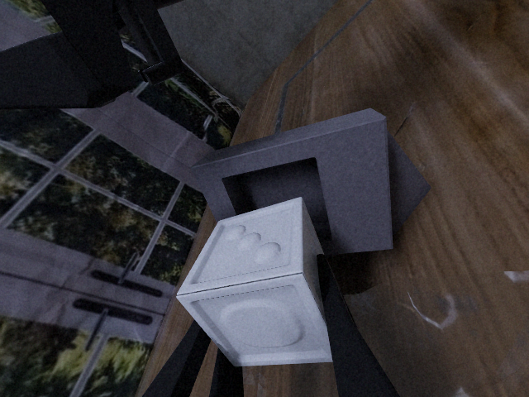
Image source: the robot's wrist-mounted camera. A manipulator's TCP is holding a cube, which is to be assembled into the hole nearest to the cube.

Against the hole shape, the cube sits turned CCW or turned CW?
CCW
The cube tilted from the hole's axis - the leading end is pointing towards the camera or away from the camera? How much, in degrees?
Away, 1 degree
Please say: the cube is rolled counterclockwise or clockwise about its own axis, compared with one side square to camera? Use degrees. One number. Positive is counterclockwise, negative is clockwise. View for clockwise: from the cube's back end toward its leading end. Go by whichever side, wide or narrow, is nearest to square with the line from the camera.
29
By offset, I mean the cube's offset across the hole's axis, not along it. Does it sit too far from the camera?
Yes.
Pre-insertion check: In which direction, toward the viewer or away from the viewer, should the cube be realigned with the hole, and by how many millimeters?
Toward the viewer, 21.3 mm
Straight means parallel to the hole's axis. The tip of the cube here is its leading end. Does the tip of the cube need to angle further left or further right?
Further right
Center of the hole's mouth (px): (278, 210)
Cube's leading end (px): (274, 243)
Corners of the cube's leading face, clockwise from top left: (218, 220), (302, 195), (329, 266), (253, 280)
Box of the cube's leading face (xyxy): [218, 195, 329, 280]
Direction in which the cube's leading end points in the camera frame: [0.14, -0.48, 0.87]
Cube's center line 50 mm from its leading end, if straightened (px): (257, 323)
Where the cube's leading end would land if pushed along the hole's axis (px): (275, 238)
